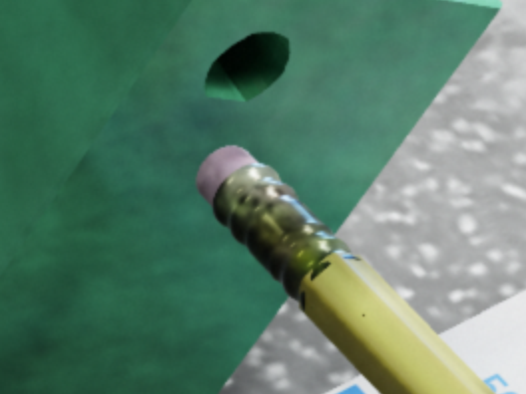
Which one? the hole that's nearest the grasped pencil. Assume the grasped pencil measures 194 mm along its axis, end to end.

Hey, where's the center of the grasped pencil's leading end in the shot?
(219, 168)
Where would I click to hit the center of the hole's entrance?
(247, 69)
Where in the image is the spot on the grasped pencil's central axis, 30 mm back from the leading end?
(388, 344)
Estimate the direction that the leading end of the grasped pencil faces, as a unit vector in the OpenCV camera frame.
[-0.56, -0.53, 0.64]
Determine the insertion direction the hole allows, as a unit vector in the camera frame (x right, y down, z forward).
[-0.50, -0.66, 0.55]
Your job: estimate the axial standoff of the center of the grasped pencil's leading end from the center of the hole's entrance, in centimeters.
0.72 cm
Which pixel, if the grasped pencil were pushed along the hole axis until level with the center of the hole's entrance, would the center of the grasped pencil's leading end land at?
(185, 119)
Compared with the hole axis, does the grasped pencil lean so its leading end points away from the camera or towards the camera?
away
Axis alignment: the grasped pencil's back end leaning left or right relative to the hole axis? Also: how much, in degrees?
right, 7 degrees
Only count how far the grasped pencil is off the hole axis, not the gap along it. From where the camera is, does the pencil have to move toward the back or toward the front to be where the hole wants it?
front
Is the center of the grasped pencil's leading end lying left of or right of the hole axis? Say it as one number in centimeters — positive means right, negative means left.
-0.79
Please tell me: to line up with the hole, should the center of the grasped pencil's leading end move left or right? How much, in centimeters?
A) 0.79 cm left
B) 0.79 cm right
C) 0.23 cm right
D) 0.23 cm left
B
